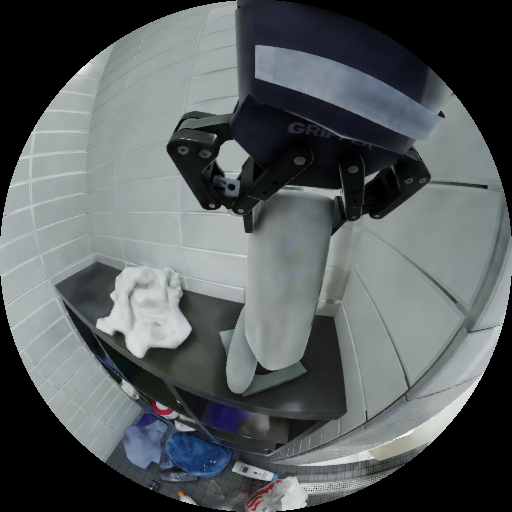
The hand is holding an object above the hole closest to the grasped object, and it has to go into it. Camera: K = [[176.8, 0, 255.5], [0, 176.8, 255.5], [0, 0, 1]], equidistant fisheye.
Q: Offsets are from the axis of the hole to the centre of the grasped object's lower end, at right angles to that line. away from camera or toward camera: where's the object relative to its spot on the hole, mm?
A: toward camera, 18 mm
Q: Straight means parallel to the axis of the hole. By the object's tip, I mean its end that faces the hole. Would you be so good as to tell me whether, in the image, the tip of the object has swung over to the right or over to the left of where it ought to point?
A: It has swung 2° over to the right.
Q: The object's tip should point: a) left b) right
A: a
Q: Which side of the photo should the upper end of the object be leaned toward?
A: The right.
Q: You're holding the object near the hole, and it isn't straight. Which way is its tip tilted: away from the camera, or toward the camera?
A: toward
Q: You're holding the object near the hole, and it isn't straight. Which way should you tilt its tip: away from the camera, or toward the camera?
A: away
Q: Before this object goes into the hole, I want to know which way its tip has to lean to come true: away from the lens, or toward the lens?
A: Away from the lens
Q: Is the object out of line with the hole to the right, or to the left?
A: right
